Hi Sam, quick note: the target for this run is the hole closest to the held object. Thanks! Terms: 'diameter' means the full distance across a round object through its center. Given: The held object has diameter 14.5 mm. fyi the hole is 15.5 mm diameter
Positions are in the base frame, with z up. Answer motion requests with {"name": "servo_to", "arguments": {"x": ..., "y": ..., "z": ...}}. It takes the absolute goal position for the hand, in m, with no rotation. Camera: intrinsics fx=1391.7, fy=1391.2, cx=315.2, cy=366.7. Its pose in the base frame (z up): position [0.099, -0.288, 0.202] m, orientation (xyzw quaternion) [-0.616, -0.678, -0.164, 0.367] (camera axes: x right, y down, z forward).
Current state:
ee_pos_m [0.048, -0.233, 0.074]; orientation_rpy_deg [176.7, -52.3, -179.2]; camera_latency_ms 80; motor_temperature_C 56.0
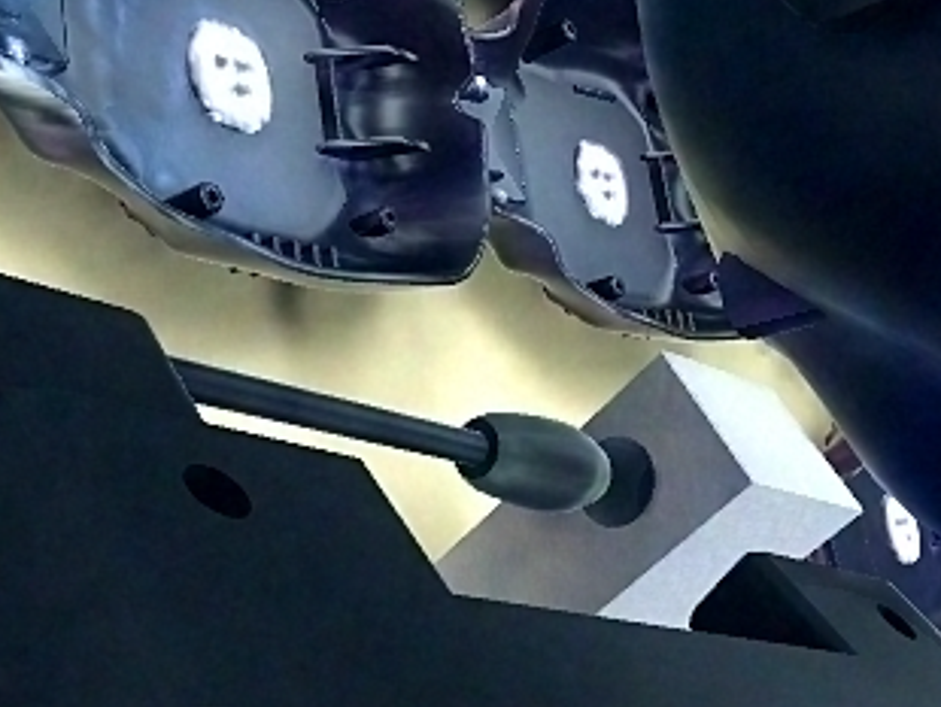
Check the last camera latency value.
80 ms

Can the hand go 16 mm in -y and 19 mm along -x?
{"name": "servo_to", "arguments": {"x": 0.029, "y": -0.249, "z": 0.074}}
